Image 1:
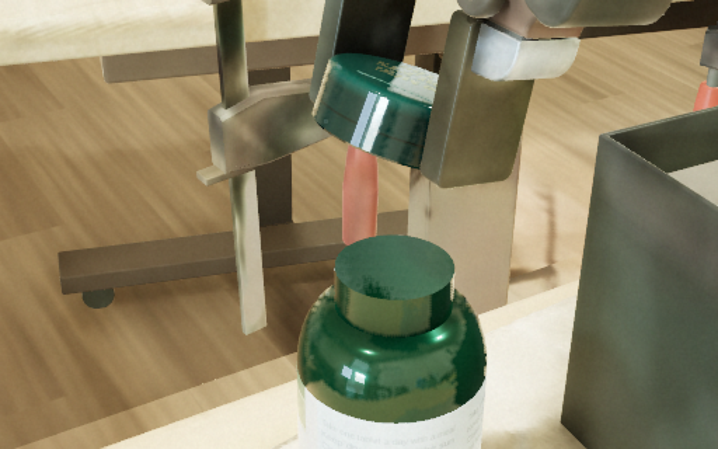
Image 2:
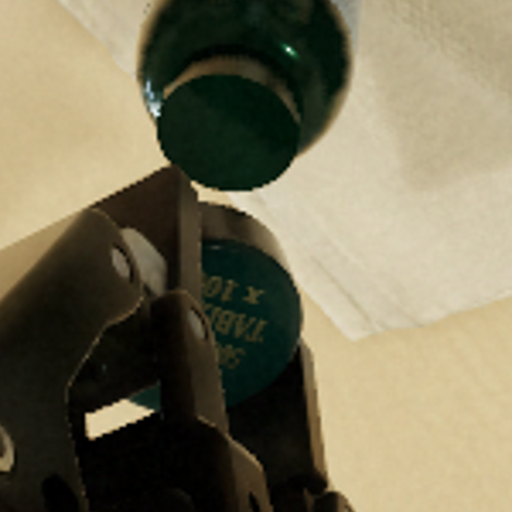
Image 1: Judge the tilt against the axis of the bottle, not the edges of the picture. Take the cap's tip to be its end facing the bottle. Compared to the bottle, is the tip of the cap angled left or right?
Left.
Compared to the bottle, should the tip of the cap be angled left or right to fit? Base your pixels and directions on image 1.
Right.
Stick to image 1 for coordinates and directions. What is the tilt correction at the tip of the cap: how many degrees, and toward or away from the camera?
12° away from the camera
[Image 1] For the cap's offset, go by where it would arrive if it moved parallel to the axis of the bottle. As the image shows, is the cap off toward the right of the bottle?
No
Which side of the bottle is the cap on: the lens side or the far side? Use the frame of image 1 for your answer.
the lens side
